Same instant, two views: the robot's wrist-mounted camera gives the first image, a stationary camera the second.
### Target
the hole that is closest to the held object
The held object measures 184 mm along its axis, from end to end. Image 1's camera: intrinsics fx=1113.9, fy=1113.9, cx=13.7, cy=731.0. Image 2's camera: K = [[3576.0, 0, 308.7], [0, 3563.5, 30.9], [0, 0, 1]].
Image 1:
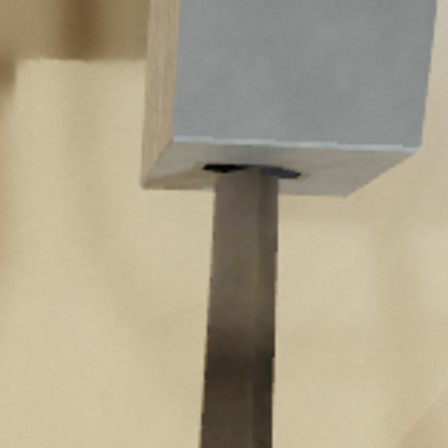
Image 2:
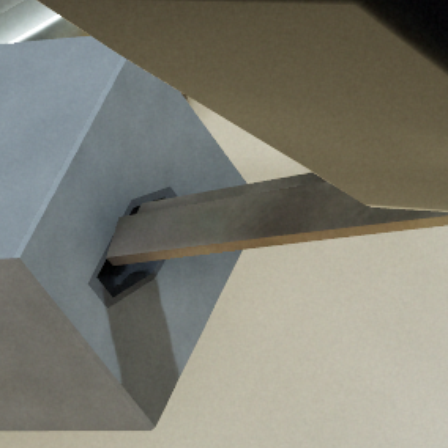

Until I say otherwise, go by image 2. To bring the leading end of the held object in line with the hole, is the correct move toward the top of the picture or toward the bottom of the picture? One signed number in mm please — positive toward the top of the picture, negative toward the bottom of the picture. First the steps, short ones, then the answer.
Leading end at (121, 235), hole at (139, 247)
Gap along the axis ≈ 0.5 mm
Pushed straight in, it lands at (117, 235)
Its miss has a component of 12.6 px toward the top of the picture
Scale that way ≈ 9.08 px/mm
Offset = 12.6 / 9.08 = 1.4 mm
Answer: -1.4

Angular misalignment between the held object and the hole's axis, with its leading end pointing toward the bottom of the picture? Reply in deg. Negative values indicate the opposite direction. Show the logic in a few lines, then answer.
Leading end at (121, 235)
30 mm back along its center line: (331, 201)
If it were straight, that would be at (343, 225)
The difference has a component of 23.8 px toward the top of the picture
At about 9.57 px/mm, that's 23.8 / 9.57 = 2.5 mm
Its tail end leans asin(2.5 / 30) = 5° that way, so its leading end points toward the bottom of the picture
Answer: 5

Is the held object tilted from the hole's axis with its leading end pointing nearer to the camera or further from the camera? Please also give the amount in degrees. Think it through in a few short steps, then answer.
Leading end at (121, 235)
30 mm back along its center line: (331, 201)
If it were straight, that would be at (343, 225)
The difference has a component of 9.4 px nearer to the camera
At about 5.63 px/mm, that's 9.4 / 5.63 = 1.7 mm
Its tail end leans asin(1.7 / 30) = 3° that way, so its leading end points further from the camera
Answer: Further, 3 degrees

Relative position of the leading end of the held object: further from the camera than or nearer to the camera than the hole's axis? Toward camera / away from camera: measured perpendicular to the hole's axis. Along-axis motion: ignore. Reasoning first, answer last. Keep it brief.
Image 2: leading end at (121, 235), hole at (139, 247)
Image 1: leading end at (247, 169), hole at (251, 171)
Let g be the gap along the axis, d the offset away from image 2's camera, and s the offset downward in image 2
s ≈ -1.4 mm
In image 2 it looks -1.9 mm out along the axis: 0.78 g + 0.63 d = -1.9
In image 1 it looks -0.3 mm out along the axis: 0.98 g + 0.18 d + 0.1 s = -0.3
Solving: g = 0.5 mm, d = -3.6 mm
Answer: Nearer
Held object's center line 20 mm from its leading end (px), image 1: (242, 318)
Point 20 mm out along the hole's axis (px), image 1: (240, 319)
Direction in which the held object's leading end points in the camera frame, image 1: [0.00, -0.99, -0.16]
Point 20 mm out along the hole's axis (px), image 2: (284, 240)
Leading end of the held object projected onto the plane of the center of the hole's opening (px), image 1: (247, 165)

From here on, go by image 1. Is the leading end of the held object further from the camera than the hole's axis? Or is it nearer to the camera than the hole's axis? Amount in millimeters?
Nearer, 3.9 mm

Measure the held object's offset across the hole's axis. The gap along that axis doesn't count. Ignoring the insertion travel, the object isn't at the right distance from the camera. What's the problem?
It's too close to the camera.
